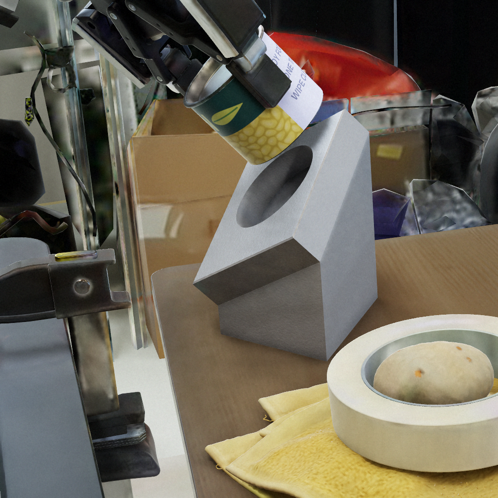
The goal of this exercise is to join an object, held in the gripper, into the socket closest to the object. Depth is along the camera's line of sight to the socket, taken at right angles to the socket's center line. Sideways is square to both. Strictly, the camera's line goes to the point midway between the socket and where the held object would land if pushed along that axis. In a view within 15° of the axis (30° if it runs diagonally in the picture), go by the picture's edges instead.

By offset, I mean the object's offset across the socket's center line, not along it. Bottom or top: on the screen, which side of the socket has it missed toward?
top

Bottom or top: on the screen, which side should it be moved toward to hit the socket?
bottom

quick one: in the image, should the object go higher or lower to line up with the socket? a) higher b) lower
b

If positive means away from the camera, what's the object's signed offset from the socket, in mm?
+20.7 mm
